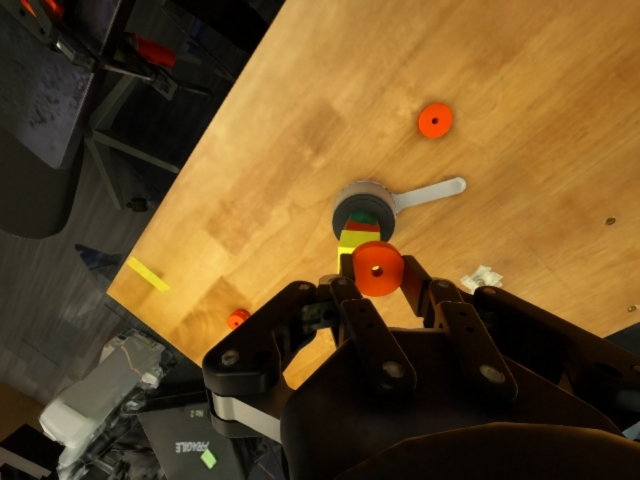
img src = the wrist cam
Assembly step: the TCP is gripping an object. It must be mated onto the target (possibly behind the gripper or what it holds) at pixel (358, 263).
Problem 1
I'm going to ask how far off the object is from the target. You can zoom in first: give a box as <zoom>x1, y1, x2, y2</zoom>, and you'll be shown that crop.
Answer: <zoom>310, 180, 440, 310</zoom>
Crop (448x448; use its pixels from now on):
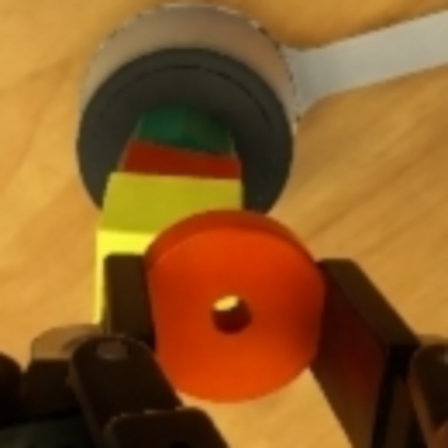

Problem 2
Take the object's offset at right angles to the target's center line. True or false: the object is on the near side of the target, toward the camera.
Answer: True

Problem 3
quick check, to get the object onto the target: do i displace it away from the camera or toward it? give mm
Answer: away from the camera, 18.0 mm

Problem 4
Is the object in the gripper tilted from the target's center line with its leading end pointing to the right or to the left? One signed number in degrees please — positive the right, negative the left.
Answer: -8

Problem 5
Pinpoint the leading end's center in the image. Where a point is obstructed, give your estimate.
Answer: (222, 294)

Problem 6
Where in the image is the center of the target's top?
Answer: (165, 288)

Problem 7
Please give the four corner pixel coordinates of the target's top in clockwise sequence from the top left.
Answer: (96, 230), (243, 240), (233, 345), (93, 332)

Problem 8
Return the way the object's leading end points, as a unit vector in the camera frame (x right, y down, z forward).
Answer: [0.04, -0.35, 0.94]

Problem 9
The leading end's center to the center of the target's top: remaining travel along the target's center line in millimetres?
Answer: 36.7 mm

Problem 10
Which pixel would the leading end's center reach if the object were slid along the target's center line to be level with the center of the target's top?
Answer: (221, 222)

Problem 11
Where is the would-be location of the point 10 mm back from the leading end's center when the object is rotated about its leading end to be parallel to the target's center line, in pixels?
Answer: (223, 319)
